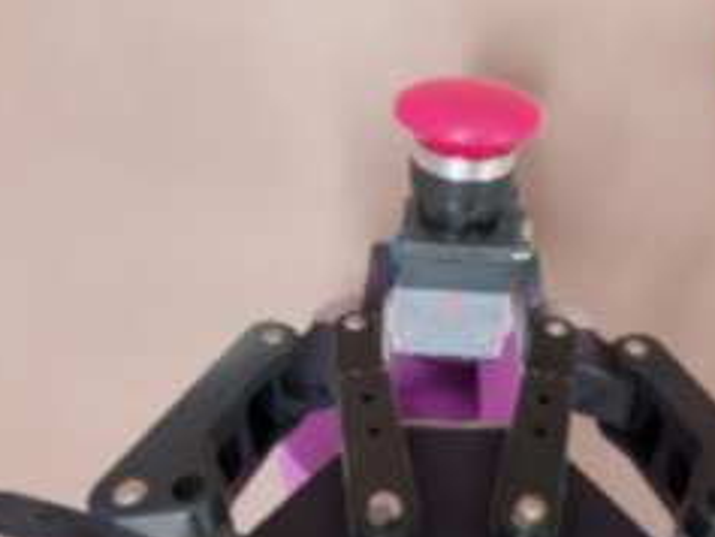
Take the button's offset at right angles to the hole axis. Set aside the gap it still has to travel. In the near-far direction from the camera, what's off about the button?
It's too near the camera.
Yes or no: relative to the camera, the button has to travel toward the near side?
No
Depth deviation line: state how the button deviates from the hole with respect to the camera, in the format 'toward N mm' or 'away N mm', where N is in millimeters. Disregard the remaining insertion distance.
toward 9.6 mm
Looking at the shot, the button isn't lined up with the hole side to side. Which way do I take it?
Left
